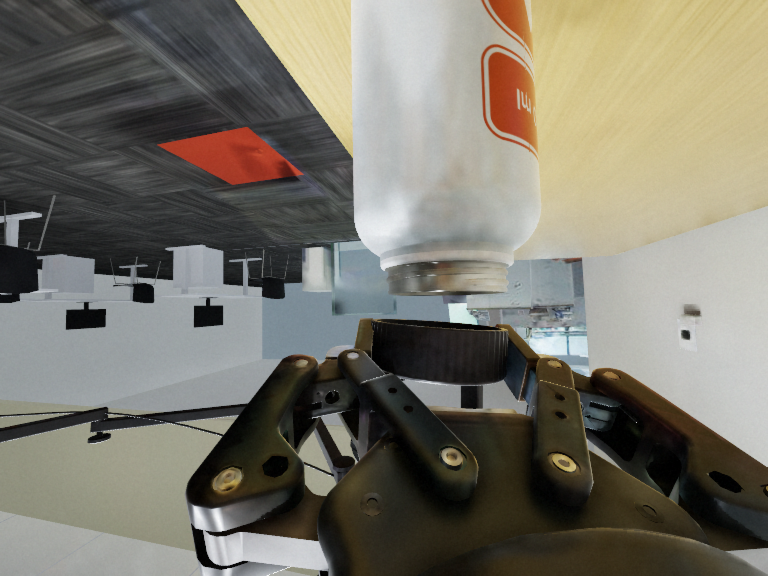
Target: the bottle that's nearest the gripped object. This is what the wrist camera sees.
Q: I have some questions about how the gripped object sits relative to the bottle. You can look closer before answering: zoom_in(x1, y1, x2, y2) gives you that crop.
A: zoom_in(330, 190, 570, 430)
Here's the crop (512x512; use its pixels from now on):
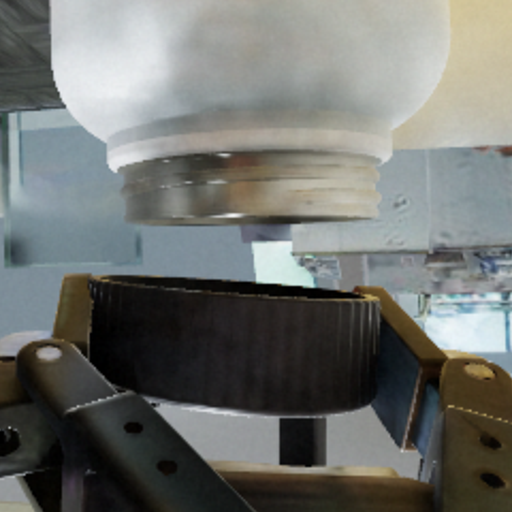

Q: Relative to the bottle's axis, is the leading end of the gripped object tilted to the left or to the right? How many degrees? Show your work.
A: Leading end at (228, 285)
30 mm back along its center line: (221, 411)
If it were straight, that would be at (231, 411)
The difference has a component of 10.0 px to the left
At about 4.26 px/mm, that's 10.0 / 4.26 = 2.3 mm
Its tail end leans asin(2.3 / 30) = 4° that way, so its leading end points to the right
=> right, 4 deg

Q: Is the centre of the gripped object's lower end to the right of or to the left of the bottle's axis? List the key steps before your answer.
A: Leading end at (228, 285), bottle at (246, 221)
Gap along the axis ≈ 15.1 mm
Pushed straight on, it lands at (227, 222)
Its miss has a component of 19.1 px to the left
Scale that way ≈ 4.26 px/mm
Offset = 19.1 / 4.26 = 4.5 mm
=> left
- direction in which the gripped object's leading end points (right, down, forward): [0.07, -1.00, 0.05]
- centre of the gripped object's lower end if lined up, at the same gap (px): (248, 286)
